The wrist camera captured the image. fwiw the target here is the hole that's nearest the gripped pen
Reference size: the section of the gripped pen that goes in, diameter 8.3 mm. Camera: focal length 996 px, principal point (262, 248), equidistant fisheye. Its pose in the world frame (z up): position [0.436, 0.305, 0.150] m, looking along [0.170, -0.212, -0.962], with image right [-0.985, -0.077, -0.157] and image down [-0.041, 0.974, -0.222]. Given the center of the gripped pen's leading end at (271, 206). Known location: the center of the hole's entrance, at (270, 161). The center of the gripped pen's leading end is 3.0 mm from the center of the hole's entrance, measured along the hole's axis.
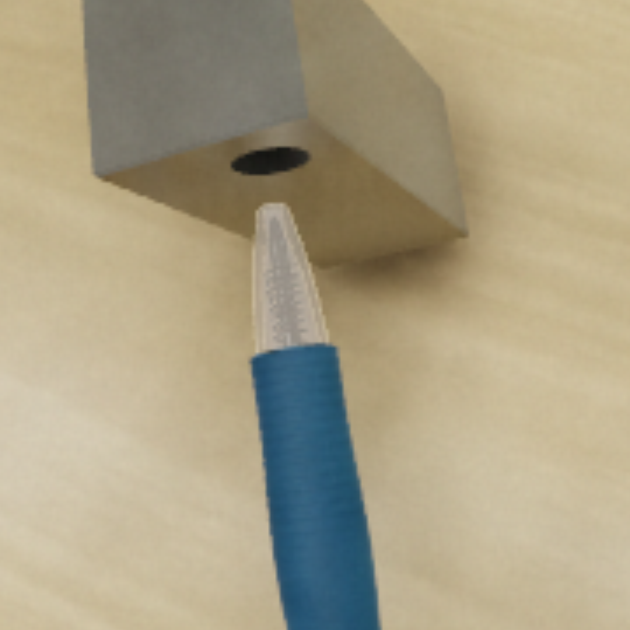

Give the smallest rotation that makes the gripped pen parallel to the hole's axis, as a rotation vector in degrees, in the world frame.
[1, 0, -2]

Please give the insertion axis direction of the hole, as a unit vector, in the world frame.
[0.20, -0.98, 0.00]

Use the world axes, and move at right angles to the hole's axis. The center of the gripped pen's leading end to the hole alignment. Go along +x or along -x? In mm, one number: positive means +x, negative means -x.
-1.5

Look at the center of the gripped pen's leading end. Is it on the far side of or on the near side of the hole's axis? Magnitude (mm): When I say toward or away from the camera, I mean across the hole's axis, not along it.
Far side, 8.3 mm

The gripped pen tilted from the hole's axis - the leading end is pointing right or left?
Left

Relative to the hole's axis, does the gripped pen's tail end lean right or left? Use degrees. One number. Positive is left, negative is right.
-2

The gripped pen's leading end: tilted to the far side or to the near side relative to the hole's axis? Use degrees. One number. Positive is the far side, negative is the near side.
-1

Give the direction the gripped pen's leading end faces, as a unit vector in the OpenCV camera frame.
[-0.15, -0.96, 0.23]

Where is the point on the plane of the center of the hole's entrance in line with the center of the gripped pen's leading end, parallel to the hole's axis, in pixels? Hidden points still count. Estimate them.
(268, 183)

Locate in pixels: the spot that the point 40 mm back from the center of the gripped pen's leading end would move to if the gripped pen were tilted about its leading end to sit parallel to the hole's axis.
(312, 531)

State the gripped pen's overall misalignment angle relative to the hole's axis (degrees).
2 deg
